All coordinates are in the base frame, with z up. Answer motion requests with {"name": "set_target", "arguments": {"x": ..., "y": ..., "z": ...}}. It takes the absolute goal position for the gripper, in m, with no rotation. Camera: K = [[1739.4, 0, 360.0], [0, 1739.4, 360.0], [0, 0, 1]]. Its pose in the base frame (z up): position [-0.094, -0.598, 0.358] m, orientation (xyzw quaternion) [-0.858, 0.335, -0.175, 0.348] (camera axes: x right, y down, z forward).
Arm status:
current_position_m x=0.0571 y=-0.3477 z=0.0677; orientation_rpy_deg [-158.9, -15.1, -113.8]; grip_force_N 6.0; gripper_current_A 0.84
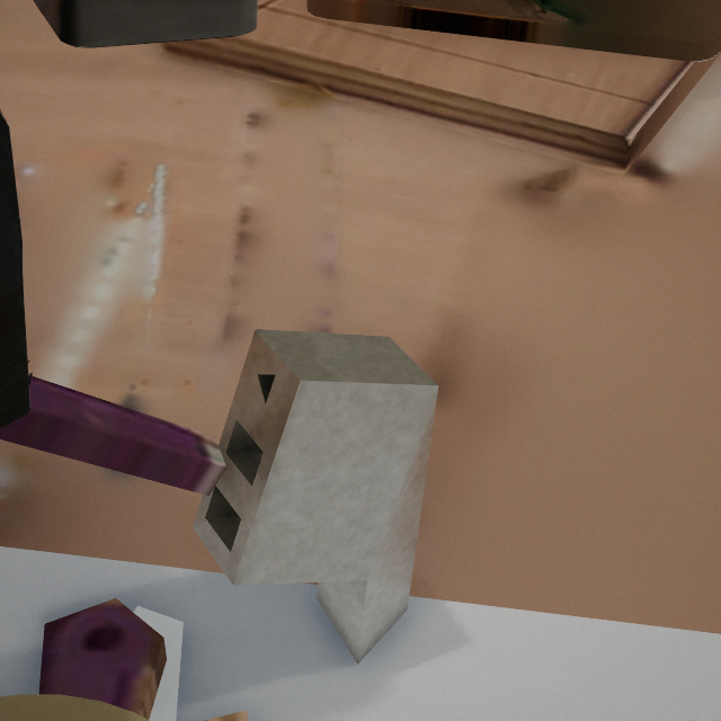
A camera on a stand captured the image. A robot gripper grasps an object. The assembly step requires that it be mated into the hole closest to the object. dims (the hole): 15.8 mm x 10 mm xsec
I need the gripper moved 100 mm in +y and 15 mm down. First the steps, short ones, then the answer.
Now at x=0.0571 y=-0.3477 z=0.0677
Move by x=0.0000 y=0.1000 z=-0.0150
x: 0.0571 + 0.0000 = 0.0571
y: -0.3477 + 0.1000 = -0.2477
z: 0.0677 - 0.0150 = 0.0527
Answer: {"name": "set_target", "arguments": {"x": 0.0571, "y": -0.2477, "z": 0.0527}}

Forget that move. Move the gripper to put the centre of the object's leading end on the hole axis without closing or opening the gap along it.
{"name": "set_target", "arguments": {"x": 0.0588, "y": -0.3490, "z": 0.0729}}
